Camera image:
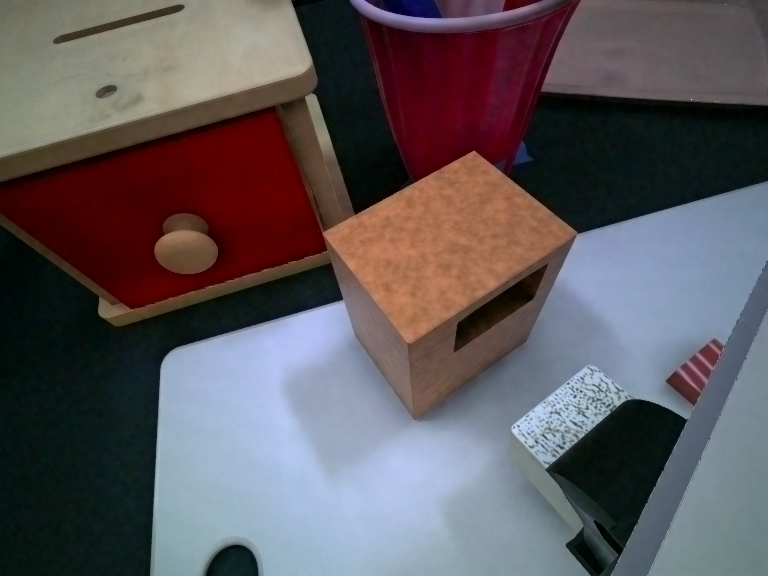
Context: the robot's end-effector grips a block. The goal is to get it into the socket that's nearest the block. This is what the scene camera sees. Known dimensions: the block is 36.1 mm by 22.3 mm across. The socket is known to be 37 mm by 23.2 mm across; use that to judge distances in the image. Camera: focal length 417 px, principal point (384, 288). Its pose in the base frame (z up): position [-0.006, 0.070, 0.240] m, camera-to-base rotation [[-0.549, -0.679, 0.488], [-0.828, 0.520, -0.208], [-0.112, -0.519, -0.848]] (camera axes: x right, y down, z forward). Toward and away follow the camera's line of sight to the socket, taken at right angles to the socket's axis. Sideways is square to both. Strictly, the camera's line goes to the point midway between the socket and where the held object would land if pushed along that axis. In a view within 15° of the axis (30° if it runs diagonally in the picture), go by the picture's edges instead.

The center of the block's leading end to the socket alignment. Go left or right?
Right
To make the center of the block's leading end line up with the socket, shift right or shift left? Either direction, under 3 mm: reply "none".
Right
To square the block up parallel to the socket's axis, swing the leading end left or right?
Right
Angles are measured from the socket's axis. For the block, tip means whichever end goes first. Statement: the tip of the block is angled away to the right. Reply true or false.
false
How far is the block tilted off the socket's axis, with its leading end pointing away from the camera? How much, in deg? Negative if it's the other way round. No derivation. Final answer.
8
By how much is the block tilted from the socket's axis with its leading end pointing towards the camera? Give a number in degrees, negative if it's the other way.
-8
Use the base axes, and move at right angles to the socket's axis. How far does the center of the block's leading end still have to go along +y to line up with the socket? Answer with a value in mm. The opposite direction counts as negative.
-4
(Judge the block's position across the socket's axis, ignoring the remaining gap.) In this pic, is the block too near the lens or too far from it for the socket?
Too far
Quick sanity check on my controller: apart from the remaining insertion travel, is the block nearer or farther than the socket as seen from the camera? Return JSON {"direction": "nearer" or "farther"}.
{"direction": "farther"}
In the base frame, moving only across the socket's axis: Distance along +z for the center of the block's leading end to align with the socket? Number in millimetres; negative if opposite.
19
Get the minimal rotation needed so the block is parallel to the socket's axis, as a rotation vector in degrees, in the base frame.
[0, -9, -2]
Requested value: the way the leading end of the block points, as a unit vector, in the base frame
[0.99, 0.03, -0.15]
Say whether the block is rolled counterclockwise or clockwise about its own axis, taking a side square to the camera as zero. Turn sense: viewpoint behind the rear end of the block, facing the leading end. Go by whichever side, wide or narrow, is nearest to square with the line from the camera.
Clockwise
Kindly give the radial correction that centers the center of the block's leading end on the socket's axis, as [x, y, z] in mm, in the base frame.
[0.0, -3.8, 19.5]
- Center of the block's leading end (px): (546, 408)
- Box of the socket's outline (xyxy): [453, 261, 549, 353]
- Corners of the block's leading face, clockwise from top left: (508, 427), (590, 361), (578, 391), (504, 452)
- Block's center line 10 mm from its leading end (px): (571, 431)
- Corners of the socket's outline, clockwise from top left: (457, 321), (549, 261), (533, 298), (453, 353)
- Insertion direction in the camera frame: [-0.55, -0.68, 0.49]
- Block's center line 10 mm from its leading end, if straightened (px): (569, 433)
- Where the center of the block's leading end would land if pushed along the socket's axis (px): (485, 339)
